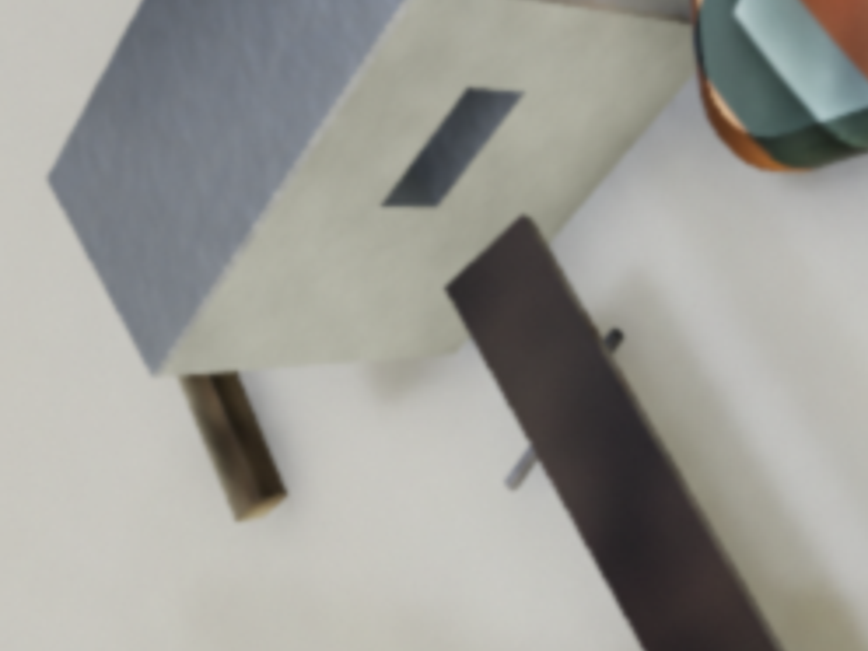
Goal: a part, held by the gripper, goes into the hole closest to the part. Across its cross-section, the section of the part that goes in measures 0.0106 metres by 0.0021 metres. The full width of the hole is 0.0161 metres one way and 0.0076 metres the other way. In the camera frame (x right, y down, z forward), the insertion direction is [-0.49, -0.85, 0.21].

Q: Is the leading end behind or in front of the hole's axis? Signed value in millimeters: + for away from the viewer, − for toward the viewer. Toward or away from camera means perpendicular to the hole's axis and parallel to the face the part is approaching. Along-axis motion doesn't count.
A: 0.5
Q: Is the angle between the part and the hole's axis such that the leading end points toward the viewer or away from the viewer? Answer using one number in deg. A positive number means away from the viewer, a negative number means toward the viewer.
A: 1
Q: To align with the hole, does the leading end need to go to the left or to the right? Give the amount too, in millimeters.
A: 2.1 mm right
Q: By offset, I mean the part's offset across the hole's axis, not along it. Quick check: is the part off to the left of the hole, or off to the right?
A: It's off to the left.
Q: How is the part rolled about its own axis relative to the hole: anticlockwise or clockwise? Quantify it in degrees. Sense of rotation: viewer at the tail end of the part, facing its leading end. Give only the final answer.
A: 19° clockwise
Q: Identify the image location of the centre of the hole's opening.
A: (451, 150)
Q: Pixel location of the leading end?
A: (486, 251)
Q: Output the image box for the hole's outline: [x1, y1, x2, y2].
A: [379, 87, 525, 207]
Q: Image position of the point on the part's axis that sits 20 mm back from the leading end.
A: (586, 423)
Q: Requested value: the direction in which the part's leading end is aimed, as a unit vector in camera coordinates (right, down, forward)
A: [-0.48, -0.85, 0.23]
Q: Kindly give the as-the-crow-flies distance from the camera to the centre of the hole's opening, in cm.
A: 16.6 cm
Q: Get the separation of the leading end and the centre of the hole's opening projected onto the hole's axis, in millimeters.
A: 10.6
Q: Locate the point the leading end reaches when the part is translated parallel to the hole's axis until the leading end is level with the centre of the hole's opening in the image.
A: (434, 164)
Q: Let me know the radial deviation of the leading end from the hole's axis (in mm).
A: 2.1
